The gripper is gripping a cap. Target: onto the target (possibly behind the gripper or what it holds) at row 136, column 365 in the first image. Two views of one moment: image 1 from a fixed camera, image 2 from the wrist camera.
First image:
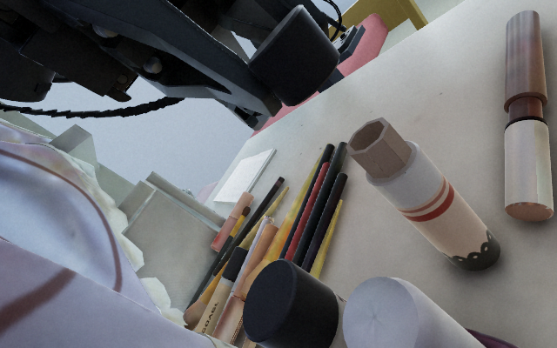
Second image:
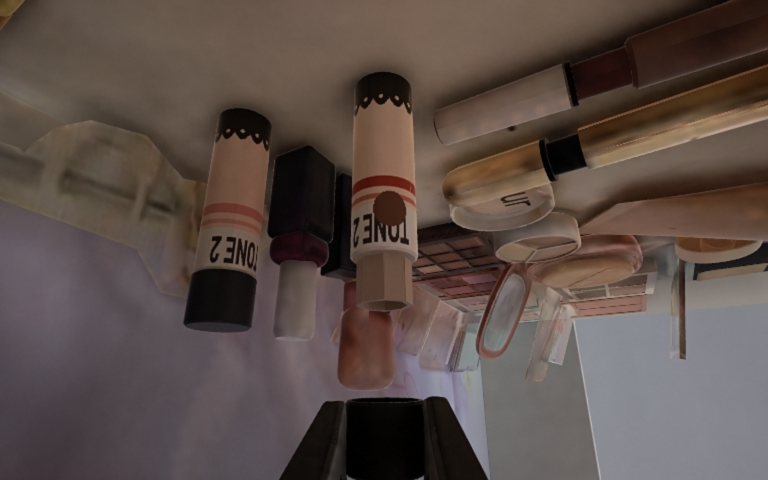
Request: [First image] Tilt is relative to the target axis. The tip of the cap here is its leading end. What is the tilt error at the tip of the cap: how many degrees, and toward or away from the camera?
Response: 4° away from the camera
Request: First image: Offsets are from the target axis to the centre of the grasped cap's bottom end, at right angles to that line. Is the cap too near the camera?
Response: No
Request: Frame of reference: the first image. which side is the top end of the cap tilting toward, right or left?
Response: right
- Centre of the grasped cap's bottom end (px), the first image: [312, 81]
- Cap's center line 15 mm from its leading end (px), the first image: [274, 38]
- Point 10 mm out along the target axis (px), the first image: [345, 114]
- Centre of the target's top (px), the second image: [384, 305]
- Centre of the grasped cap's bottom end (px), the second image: [385, 399]
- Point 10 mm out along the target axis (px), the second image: [384, 343]
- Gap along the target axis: 24 mm
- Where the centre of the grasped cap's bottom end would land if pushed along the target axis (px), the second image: [384, 304]
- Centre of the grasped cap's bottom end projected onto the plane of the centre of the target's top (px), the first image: [363, 135]
